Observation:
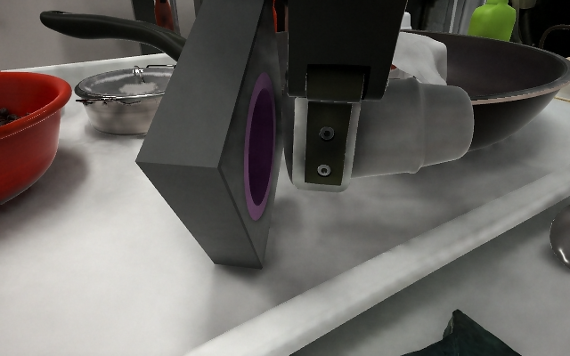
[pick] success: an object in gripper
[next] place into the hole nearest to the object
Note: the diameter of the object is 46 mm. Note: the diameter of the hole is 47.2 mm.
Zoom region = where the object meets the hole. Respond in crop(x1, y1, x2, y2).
crop(220, 0, 570, 350)
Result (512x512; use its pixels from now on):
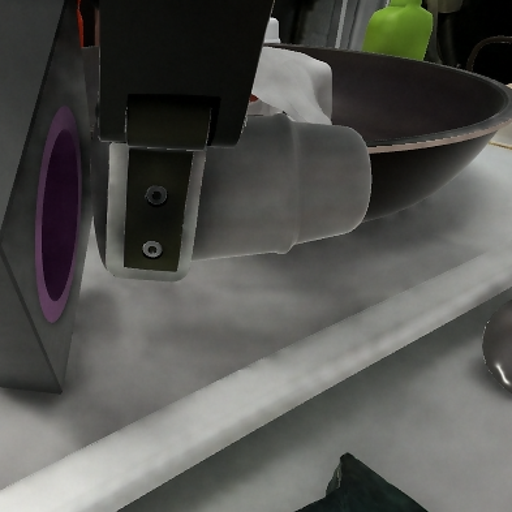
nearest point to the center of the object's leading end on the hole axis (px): [98, 218]
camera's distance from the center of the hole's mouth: 14.5 cm
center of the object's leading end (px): [105, 195]
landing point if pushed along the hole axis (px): [73, 193]
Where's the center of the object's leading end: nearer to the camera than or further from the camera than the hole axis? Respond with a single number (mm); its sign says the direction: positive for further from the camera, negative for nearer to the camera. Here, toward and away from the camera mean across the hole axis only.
13.6
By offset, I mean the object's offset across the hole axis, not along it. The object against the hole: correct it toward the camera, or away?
toward the camera
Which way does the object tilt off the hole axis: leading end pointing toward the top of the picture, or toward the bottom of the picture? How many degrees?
down, 7 degrees
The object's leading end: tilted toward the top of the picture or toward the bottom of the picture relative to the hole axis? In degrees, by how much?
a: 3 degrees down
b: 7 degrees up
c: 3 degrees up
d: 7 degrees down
d
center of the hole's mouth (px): [62, 216]
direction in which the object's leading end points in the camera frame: [-0.98, 0.04, 0.19]
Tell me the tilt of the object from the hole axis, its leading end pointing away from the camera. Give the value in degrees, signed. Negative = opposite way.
3
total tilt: 8 degrees
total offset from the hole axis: 15.1 mm
